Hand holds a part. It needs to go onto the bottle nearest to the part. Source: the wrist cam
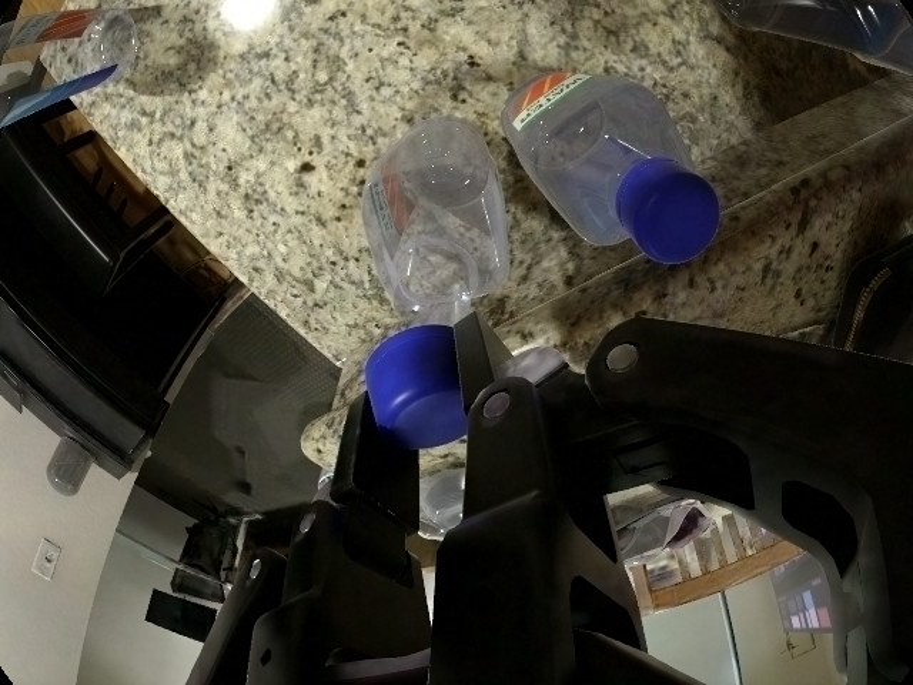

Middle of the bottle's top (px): (431, 301)
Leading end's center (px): (420, 366)
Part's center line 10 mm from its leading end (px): (430, 394)
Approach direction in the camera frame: [0.00, -0.67, 0.74]
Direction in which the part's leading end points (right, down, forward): [-0.32, -0.69, 0.65]
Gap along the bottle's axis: 29 mm
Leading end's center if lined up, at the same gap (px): (425, 365)
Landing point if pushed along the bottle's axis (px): (426, 302)
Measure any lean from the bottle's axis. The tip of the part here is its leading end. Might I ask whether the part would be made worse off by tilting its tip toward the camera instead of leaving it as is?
Yes
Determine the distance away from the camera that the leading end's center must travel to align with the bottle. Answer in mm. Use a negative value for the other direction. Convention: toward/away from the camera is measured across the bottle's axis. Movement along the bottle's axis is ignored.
0
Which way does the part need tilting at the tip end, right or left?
Right
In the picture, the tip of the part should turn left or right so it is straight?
right
